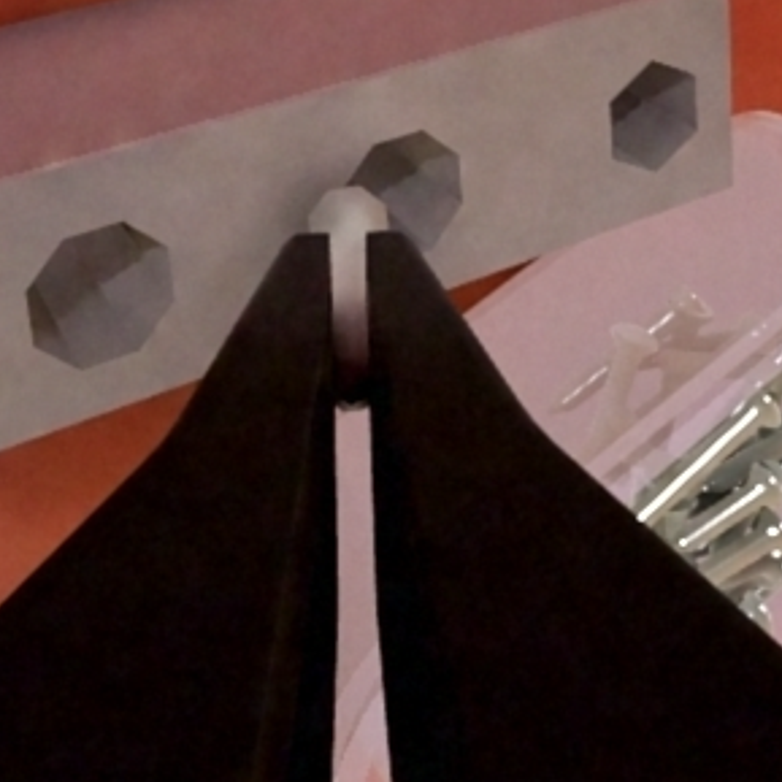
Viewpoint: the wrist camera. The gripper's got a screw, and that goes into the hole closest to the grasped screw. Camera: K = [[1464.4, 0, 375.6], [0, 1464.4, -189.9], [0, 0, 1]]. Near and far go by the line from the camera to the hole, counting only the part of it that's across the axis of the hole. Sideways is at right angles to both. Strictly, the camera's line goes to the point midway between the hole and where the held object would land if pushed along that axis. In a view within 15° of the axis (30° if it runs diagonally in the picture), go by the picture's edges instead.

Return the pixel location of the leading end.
[349, 224]
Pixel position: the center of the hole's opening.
[402, 198]
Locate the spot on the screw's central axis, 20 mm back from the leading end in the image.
[349, 288]
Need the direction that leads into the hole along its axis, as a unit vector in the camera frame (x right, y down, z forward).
[-0.45, -0.18, 0.88]
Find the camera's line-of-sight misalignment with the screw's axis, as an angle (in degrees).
15
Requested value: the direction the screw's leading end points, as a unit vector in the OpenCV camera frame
[-0.02, 0.02, 1.00]
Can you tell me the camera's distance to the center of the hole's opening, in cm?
15.1 cm
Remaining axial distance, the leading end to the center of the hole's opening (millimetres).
2.7 mm
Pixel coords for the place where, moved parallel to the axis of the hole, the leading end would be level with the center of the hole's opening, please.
[337, 212]
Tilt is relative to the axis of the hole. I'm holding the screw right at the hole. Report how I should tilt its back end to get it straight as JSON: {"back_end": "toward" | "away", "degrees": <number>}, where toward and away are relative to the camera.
{"back_end": "away", "degrees": 27}
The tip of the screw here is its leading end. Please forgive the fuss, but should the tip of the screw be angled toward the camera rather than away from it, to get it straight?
Yes
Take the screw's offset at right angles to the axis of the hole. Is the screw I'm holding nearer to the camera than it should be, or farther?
It's nearer than it should be.
